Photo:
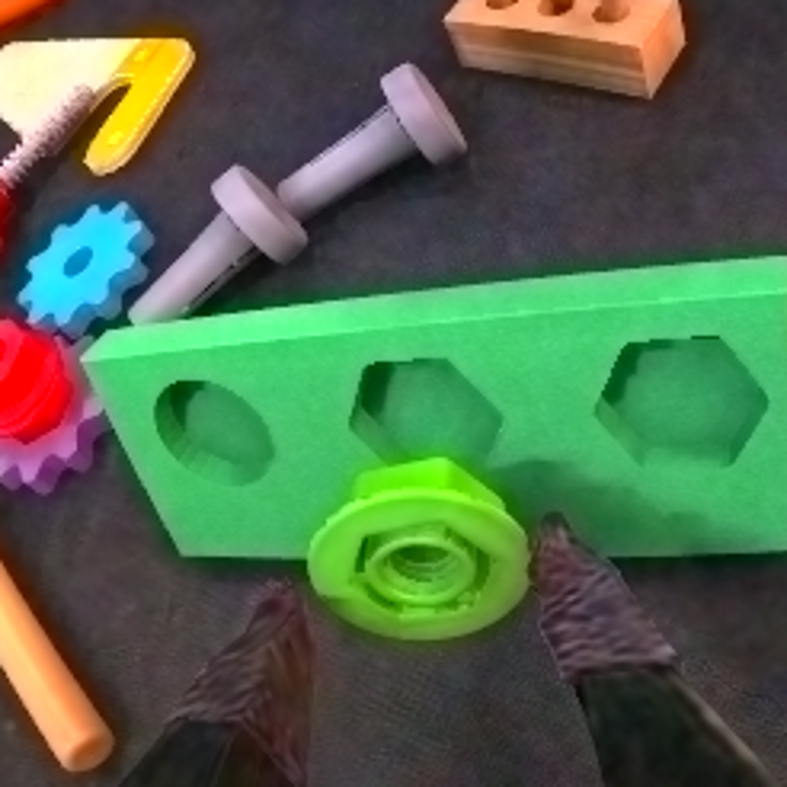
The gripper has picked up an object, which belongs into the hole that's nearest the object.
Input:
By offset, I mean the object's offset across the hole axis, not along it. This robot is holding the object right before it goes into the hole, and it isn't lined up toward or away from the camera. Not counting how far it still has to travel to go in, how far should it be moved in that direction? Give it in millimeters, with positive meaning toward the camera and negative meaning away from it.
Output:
-6 mm
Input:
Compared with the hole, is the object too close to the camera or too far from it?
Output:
Too close
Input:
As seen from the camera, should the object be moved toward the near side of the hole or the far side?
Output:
far
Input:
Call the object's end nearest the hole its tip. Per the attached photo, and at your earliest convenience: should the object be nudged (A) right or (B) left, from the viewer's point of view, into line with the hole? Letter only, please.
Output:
B
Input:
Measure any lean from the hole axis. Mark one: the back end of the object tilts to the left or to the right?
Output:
right
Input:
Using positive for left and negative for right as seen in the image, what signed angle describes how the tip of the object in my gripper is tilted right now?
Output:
14.0°
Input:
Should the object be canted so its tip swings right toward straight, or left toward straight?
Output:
Right
